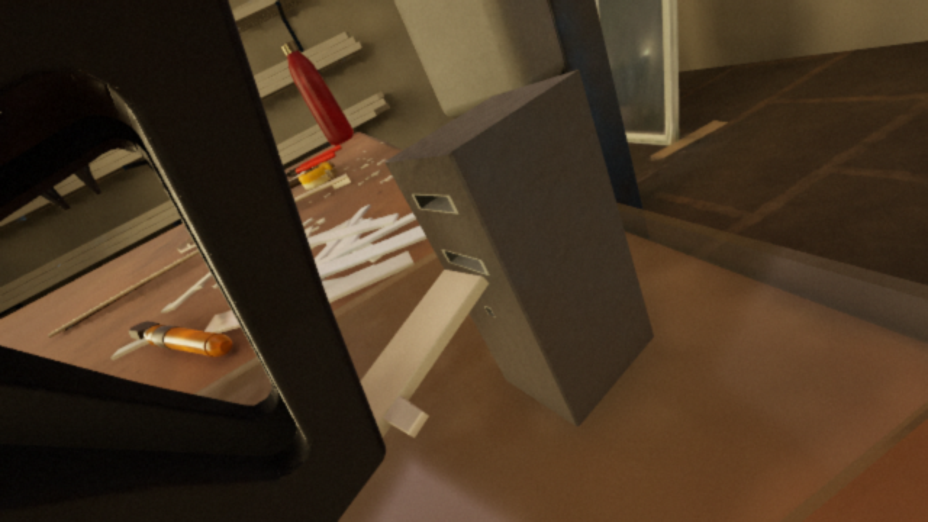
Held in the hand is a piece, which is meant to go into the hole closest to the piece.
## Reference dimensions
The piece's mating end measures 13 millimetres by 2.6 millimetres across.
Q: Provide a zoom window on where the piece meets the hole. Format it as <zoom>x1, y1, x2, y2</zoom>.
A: <zoom>280, 180, 570, 470</zoom>
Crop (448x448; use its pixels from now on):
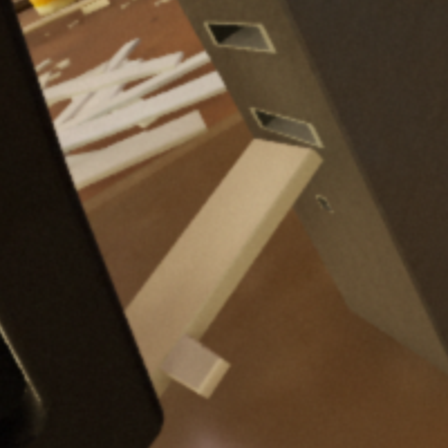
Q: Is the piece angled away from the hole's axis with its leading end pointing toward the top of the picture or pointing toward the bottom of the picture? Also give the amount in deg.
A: Up, 14°
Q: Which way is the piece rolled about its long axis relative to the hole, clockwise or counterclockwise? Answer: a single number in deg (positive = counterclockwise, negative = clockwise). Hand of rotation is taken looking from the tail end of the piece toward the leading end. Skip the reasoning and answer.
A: -1
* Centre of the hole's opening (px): (283, 126)
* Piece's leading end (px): (287, 147)
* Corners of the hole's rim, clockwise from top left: (253, 109), (307, 124), (318, 145), (263, 127)
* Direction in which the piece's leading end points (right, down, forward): [0.55, -0.76, 0.34]
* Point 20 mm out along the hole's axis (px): (167, 218)
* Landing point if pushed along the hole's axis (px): (293, 142)
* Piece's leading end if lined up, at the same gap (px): (277, 131)
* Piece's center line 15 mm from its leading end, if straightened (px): (203, 216)
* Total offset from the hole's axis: 2.8 mm
